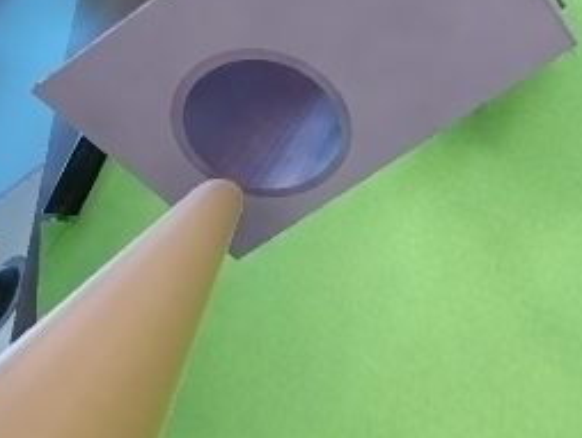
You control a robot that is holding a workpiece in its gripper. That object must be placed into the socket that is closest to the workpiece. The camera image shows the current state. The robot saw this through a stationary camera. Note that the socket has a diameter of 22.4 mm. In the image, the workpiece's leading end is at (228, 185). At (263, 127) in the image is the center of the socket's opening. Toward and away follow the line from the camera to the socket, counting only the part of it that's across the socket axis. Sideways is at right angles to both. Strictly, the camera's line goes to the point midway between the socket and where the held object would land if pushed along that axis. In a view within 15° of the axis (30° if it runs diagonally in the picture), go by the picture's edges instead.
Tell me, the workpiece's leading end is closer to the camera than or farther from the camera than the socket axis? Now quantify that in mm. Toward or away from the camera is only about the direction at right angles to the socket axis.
Farther, 2 mm
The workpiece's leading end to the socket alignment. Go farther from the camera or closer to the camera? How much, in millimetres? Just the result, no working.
Closer, 2 mm
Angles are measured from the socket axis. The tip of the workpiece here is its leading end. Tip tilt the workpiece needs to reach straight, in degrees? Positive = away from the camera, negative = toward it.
+11.2°
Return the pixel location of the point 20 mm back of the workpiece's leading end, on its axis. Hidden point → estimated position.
(104, 361)
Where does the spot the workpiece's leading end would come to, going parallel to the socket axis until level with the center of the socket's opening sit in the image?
(263, 139)
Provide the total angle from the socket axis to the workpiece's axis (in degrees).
11.4 deg
